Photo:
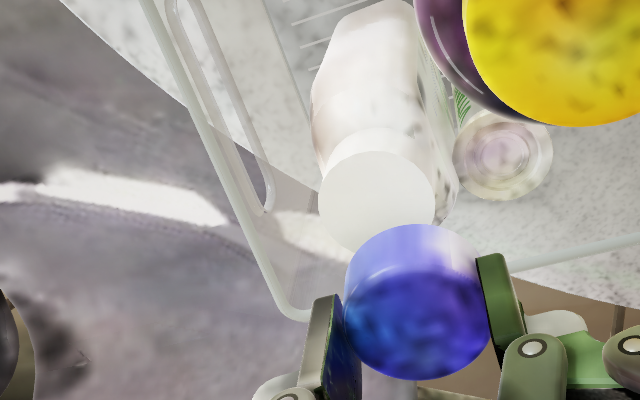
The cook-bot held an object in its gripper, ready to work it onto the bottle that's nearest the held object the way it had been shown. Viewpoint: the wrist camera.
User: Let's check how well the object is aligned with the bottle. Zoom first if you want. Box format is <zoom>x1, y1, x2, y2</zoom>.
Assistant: <zoom>240, 70, 570, 400</zoom>
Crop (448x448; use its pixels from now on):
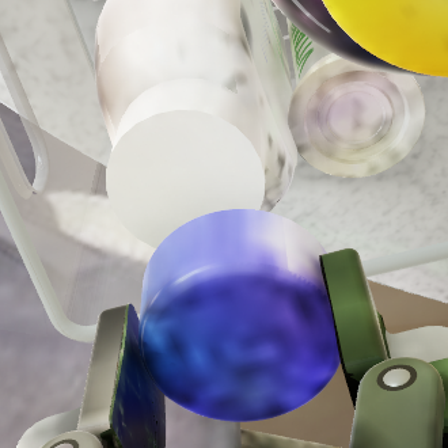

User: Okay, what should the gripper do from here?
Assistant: Tilt the object's back end 2° left and 5° toward the camera, pivoting on its leading end. Move the object 11 mm left and 7 mm toward the camera. Then slide it straight on.

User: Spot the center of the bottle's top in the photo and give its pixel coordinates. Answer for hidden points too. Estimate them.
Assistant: (185, 185)

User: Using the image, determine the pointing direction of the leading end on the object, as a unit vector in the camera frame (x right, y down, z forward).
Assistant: [0.06, -0.55, 0.83]

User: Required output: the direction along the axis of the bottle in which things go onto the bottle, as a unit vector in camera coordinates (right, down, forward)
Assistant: [0.10, -0.47, 0.88]

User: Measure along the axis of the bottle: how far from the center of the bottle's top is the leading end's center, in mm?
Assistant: 29 mm

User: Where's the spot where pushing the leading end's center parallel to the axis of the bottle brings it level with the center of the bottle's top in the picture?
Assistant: (236, 215)

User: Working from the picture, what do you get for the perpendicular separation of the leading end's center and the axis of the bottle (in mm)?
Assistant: 14 mm
